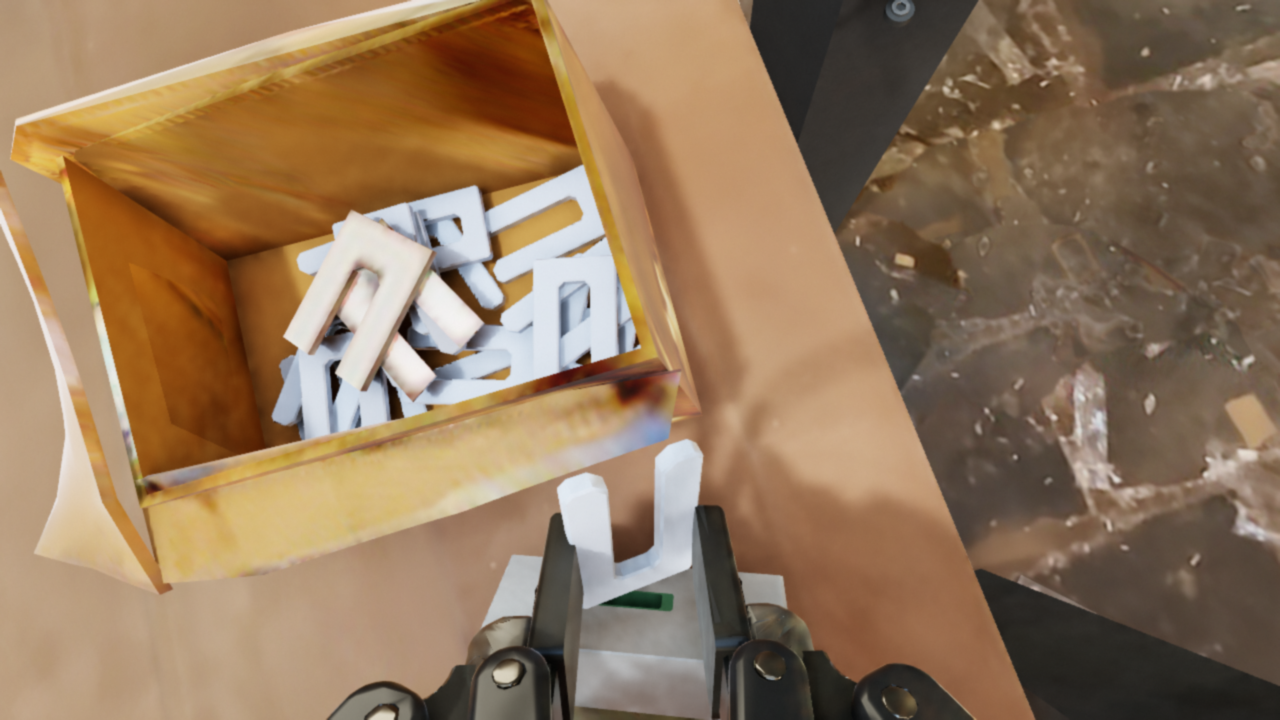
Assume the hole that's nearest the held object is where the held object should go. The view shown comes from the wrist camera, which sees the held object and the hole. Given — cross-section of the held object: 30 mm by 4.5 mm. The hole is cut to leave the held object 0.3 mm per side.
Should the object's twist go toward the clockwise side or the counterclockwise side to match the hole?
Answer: clockwise
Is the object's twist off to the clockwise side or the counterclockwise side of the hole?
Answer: counterclockwise
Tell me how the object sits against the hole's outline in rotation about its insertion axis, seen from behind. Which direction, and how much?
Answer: Counterclockwise, 28.1 degrees
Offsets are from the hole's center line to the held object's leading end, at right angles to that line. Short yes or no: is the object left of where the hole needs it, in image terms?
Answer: No
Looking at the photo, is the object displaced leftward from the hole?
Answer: No
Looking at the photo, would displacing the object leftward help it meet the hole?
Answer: Yes
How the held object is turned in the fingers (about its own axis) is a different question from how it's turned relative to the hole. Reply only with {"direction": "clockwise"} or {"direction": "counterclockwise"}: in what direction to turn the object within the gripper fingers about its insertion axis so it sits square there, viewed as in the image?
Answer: {"direction": "clockwise"}
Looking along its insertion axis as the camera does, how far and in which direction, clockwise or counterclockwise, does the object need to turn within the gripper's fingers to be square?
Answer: It needs to turn 20.6° clockwise in the fingers.
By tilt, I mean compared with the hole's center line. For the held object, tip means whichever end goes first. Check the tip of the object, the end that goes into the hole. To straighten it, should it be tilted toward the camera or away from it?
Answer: Toward the camera
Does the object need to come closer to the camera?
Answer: No.
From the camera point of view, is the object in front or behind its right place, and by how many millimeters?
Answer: In front, 10.9 mm
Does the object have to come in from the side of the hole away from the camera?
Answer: No
